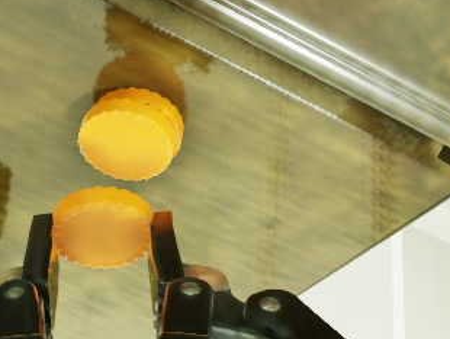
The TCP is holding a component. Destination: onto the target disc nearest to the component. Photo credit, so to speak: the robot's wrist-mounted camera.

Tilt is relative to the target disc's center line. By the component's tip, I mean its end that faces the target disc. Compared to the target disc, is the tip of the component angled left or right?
Left.
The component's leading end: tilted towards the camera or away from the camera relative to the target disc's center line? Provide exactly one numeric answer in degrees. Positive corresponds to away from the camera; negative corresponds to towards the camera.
4
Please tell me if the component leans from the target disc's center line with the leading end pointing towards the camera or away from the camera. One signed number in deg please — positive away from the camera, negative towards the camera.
4
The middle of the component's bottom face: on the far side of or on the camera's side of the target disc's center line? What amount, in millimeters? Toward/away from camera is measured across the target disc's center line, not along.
far side, 1.0 mm
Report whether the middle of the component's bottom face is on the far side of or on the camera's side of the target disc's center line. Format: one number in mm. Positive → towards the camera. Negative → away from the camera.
-1.0
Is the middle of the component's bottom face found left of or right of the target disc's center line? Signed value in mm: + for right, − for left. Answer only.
-0.5
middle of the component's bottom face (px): (102, 221)
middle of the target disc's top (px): (124, 148)
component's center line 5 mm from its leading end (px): (102, 233)
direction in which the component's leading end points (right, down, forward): [0.03, -0.79, 0.61]
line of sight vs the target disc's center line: 46°
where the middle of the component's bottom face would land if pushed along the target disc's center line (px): (122, 150)
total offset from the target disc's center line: 1.1 mm
